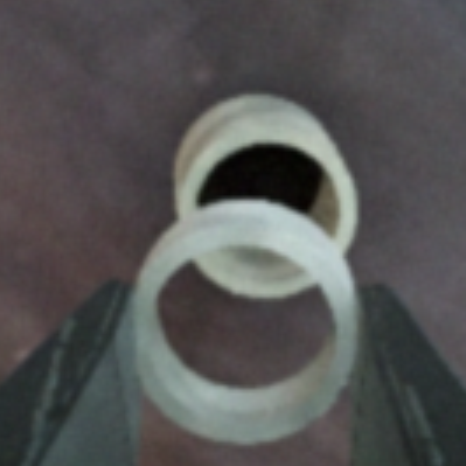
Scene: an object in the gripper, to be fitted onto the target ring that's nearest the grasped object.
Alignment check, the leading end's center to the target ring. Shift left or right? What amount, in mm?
Right, 4.1 mm

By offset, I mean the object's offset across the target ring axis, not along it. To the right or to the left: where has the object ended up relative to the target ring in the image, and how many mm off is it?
To the left, 4.1 mm
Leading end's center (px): [245, 305]
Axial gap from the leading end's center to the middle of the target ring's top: 34.8 mm
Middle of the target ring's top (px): [267, 213]
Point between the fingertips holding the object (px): [243, 267]

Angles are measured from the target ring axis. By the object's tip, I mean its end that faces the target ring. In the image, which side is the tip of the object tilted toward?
Right

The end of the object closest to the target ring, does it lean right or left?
It leans right.

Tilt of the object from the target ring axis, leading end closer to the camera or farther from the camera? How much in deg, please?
Farther, 3°
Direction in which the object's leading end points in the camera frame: [-0.01, -0.28, 0.96]
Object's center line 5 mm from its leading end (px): [243, 321]
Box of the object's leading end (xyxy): [136, 199, 354, 407]
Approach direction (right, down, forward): [-0.09, -0.31, 0.95]
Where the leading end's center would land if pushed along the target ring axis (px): [231, 209]

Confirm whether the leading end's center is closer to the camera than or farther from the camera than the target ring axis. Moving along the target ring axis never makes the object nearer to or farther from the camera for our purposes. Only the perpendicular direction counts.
Closer

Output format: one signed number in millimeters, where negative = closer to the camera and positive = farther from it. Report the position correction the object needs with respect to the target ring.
1.3
